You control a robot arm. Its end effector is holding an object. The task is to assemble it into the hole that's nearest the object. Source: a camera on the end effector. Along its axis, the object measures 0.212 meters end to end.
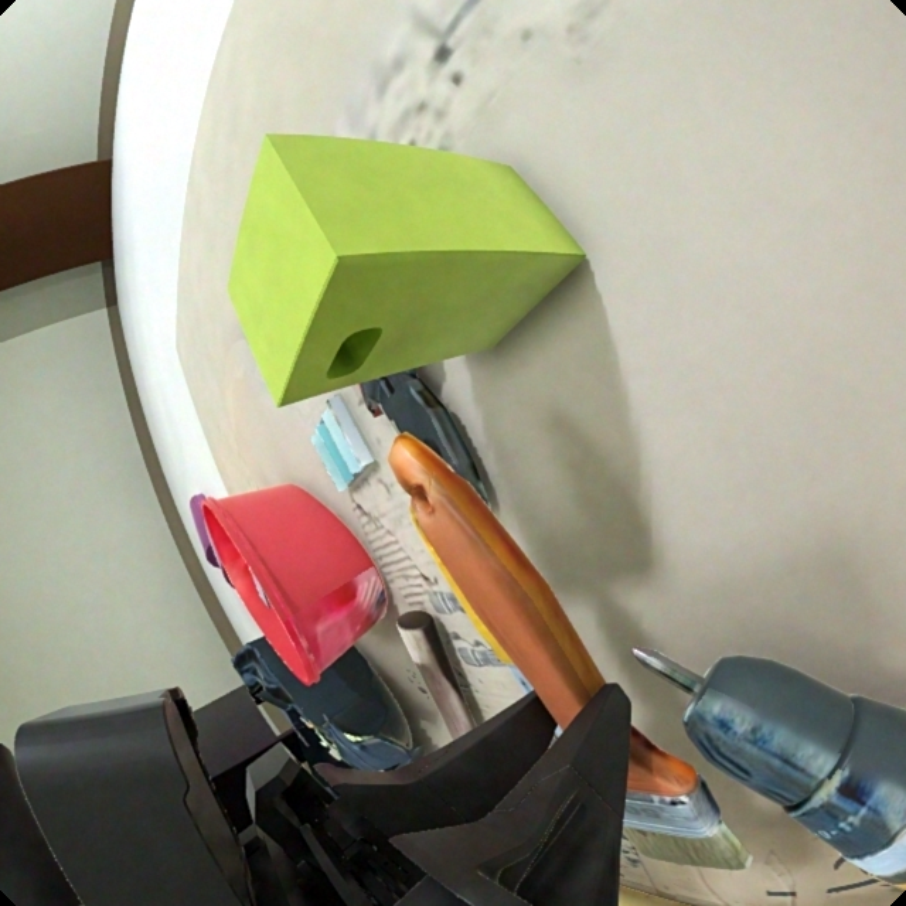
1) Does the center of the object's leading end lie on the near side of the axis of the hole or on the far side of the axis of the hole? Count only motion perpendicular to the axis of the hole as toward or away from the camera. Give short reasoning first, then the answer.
Leading end at x=398, y=436, hole at x=353, y=354
Gap along the axis ≈ 25.2 mm
Pushed straight in, it lands at x=357, y=362
Its miss has a component of 8.8 px to the far side
Scale that way ≈ 1.42 px/mm
Offset = 8.8 / 1.42 = 6.2 mm
=> far side
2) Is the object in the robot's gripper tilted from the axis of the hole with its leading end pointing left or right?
left
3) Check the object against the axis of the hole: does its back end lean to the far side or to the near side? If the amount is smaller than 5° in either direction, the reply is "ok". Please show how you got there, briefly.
Leading end at x=398, y=436
50 mm back along its center line: x=498, y=588
If it were straight, that would be at x=490, y=595
The difference has a component of 1.8 px to the far side
At about 0.75 px/mm, that's 1.8 / 0.75 = 2.4 mm
Its back end leans asin(2.4 / 50) = 3° that way, so its leading end points to the near side
=> ok
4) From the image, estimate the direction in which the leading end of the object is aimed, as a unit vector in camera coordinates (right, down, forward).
[-0.55, -0.83, 0.06]
